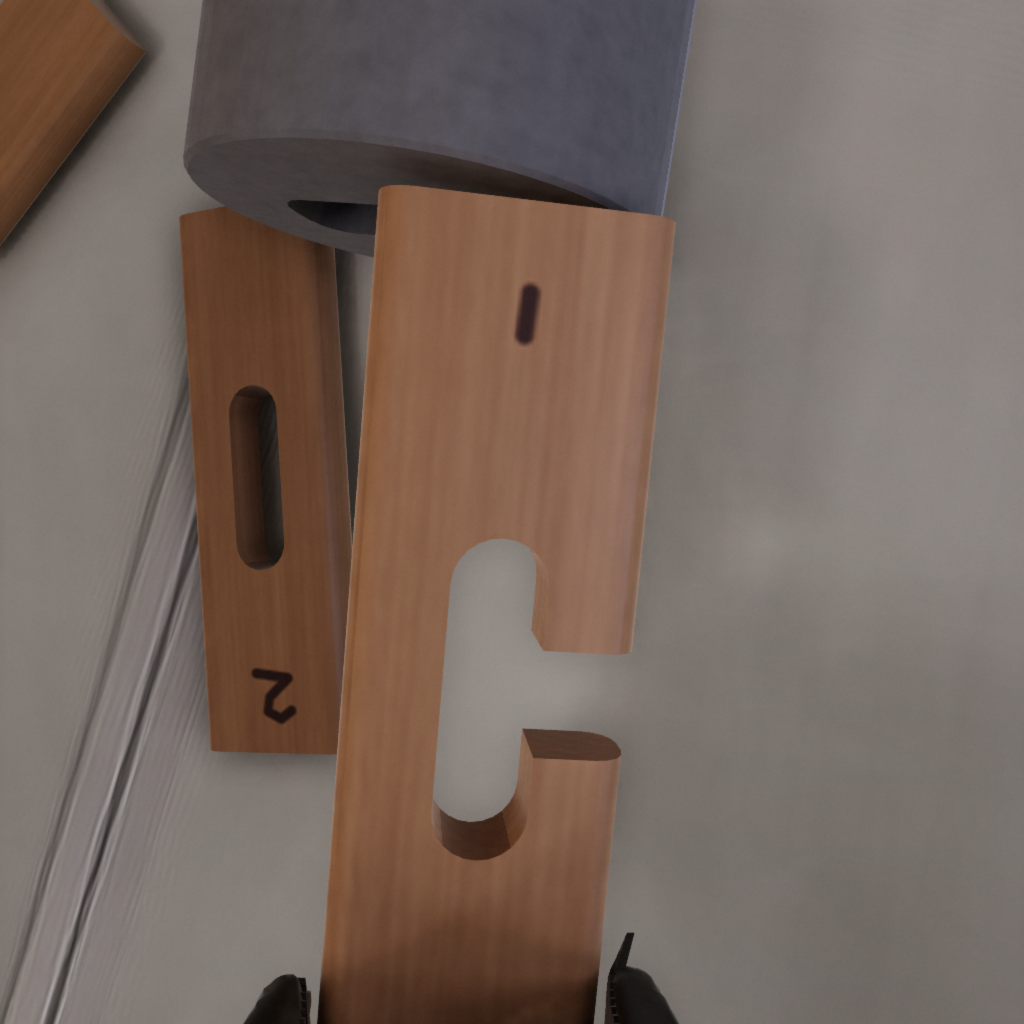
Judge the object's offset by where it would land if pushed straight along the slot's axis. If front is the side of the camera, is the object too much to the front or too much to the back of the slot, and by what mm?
Too much to the front, 21 mm.
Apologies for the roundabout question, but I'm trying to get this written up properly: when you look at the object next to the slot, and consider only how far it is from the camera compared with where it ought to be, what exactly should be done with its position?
Move it farther from the camera
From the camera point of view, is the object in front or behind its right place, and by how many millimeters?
In front, 21 mm
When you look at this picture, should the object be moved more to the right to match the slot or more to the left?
left
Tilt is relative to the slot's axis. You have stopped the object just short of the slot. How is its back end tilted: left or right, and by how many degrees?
Right, 4°
